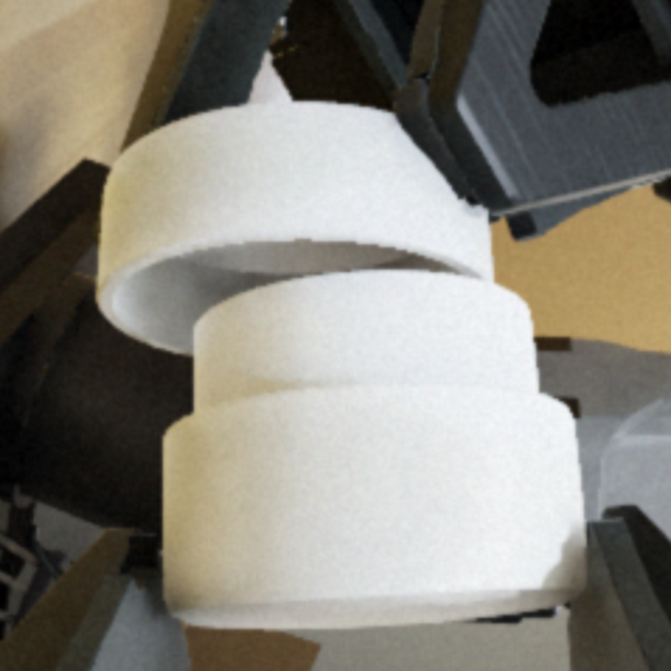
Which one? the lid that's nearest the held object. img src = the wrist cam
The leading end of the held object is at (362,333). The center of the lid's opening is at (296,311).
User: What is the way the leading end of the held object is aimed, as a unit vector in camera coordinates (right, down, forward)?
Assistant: [-0.05, -0.91, 0.41]

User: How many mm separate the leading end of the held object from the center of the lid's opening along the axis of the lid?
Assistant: 1.5 mm

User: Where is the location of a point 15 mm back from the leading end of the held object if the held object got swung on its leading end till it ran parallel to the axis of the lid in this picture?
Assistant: (368,506)

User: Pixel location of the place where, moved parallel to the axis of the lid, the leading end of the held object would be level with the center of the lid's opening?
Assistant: (361,316)

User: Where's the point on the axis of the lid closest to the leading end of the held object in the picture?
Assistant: (296,328)

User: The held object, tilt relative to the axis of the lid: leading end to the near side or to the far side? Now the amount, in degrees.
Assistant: 1° to the far side

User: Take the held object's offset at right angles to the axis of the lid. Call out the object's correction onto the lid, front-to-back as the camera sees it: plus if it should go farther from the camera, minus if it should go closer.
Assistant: -1.9 mm

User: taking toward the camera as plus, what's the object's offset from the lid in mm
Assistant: -1.9 mm

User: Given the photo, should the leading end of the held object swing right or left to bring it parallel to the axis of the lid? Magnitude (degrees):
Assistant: 1° right

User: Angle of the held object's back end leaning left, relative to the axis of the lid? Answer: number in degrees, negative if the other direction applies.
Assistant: -1
